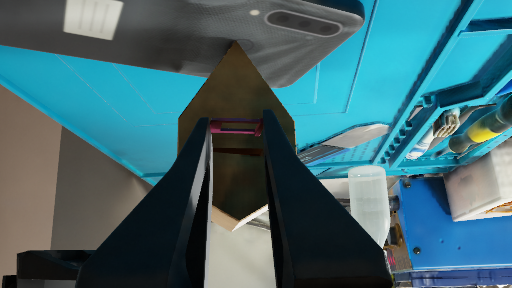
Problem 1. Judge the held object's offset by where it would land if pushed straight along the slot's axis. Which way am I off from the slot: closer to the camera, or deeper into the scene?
Deeper into the scene.

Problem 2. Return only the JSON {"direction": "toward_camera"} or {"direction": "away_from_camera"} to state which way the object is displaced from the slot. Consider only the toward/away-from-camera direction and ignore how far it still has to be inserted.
{"direction": "away_from_camera"}

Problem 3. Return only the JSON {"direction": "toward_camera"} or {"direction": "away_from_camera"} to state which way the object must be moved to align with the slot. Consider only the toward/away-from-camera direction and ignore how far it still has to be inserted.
{"direction": "toward_camera"}

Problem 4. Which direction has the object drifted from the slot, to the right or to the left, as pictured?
It has drifted to the left.

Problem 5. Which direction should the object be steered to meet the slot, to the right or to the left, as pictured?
It should be steered to the right.

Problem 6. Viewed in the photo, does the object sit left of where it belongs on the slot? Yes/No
Yes
